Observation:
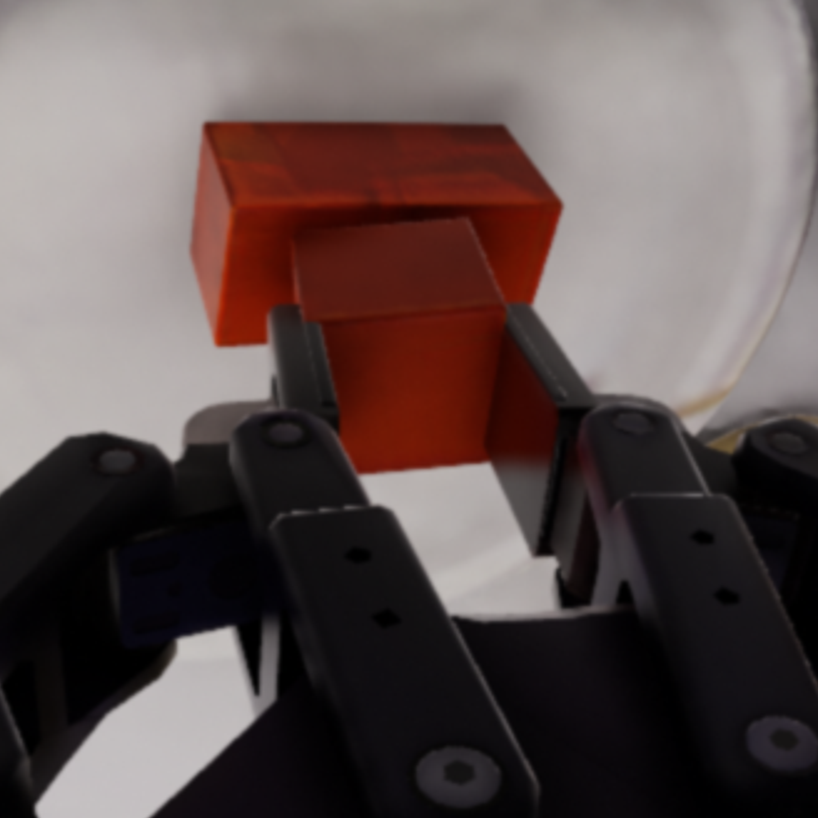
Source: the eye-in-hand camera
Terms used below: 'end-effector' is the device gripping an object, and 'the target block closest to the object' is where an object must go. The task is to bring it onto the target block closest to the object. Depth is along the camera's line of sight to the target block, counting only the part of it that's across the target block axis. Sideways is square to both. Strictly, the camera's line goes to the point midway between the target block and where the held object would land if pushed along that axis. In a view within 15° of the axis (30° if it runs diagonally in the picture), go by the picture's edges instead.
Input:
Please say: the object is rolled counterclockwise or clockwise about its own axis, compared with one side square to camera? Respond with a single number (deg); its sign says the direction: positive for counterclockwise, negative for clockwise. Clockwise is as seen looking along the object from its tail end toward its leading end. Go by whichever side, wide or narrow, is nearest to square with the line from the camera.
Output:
-11
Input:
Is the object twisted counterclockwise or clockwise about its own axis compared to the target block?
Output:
counterclockwise
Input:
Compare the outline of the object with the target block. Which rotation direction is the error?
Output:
Counterclockwise
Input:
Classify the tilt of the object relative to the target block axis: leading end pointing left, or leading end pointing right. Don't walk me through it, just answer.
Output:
right
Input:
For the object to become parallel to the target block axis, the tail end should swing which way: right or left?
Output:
right
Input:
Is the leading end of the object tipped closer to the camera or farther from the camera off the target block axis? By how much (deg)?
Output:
11° farther
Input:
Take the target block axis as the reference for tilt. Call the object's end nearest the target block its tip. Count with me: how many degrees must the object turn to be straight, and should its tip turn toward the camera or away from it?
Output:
11 degrees, toward the camera.
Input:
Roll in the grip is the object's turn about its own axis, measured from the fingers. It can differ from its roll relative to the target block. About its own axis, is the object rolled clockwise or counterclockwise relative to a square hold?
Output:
counterclockwise
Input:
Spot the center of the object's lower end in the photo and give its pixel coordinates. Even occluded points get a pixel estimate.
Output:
(382, 299)
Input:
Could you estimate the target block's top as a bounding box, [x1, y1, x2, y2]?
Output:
[213, 202, 566, 349]
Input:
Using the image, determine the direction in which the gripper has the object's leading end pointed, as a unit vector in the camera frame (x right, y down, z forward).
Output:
[-0.01, -0.51, 0.86]
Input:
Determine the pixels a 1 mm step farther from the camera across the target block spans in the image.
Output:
4.4
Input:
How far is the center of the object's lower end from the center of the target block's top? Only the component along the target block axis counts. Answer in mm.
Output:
5 mm
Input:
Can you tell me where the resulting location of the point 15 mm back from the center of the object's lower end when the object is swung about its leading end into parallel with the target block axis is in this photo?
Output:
(409, 358)
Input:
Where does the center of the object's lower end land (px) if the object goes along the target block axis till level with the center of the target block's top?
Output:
(374, 281)
